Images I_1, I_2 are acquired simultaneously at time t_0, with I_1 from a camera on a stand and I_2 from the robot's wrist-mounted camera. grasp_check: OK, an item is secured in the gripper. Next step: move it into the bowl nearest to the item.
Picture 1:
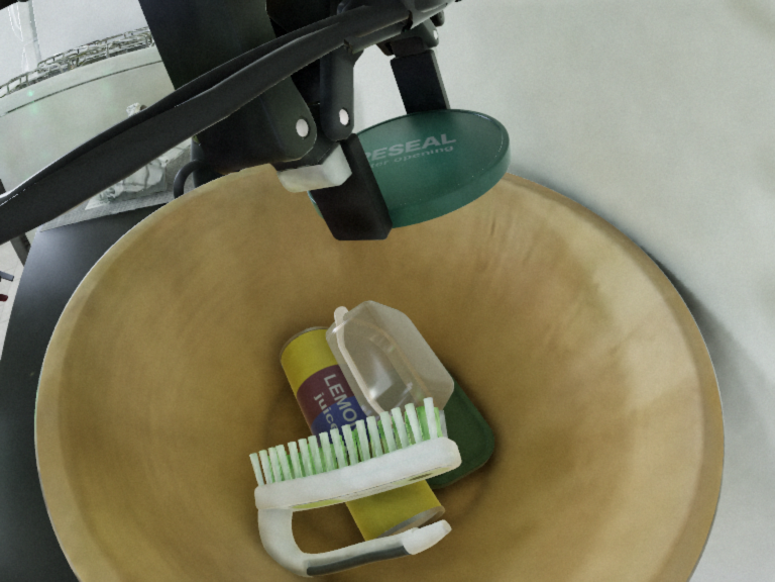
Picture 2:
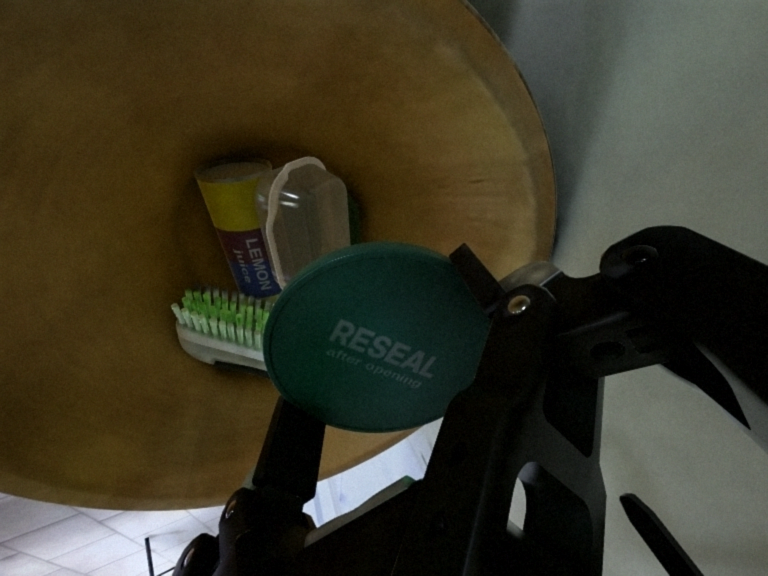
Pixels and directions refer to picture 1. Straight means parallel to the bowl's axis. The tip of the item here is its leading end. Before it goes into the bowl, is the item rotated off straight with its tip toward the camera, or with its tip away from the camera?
It's rotated with its tip away from the camera.

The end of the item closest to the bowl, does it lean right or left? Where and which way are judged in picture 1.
It leans right.

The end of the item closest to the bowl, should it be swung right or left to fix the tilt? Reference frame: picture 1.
It should be swung left.

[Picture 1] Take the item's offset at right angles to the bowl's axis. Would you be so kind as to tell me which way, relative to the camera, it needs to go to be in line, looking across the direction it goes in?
Toward the camera
